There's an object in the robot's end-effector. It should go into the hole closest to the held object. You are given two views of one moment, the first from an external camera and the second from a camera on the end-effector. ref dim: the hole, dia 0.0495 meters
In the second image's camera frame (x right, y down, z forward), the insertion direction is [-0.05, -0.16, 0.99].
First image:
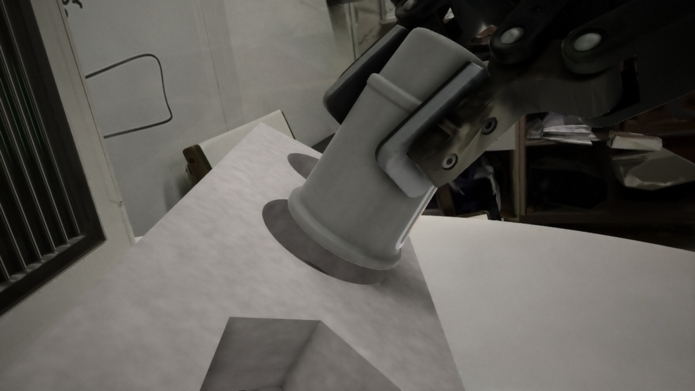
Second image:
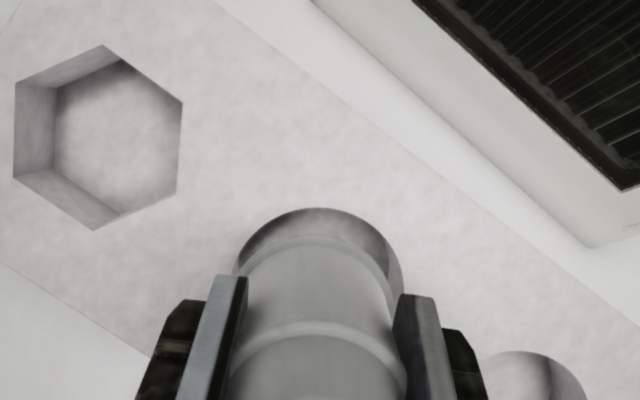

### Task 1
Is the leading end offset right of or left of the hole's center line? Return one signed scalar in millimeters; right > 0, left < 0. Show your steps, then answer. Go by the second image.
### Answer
Leading end at [310, 311], hole at [317, 293]
Gap along the axis ≈ 5.4 mm
Pushed straight in, it lands at [310, 304]
Its miss has a component of 8.0 px left
Scale that way ≈ 3.54 px/mm
Offset = 8.0 / 3.54 = 2.3 mm
=> -2.3

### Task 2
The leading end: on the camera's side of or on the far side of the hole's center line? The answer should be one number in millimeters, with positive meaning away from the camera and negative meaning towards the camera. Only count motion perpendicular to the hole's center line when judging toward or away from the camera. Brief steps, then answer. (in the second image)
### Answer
The second image: leading end at [310, 311], hole at [317, 293]
The first image: leading end at [342, 230], hole at [326, 238]
Let g be the gap along the axis, d the offset away from the second image's camera, and s the offset to the right in the second image
s ≈ -2.3 mm
In the second image it looks 4.6 mm out along the axis: 0.33 g + 0.94 d + 0.02 s = 4.6
In the first image it looks 5.4 mm out along the axis: 0.92 g + 0.32 d + 0.24 s = 5.4
Solving: g = 5.4 mm, d = 3.0 mm
=> 3.0
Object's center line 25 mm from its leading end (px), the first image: [378, 171]
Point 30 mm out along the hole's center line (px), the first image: [367, 166]
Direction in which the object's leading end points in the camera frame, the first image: [-0.48, 0.82, 0.30]
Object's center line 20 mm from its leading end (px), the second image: [312, 343]
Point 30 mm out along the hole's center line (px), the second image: [322, 338]
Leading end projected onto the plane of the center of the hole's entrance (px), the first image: [335, 242]
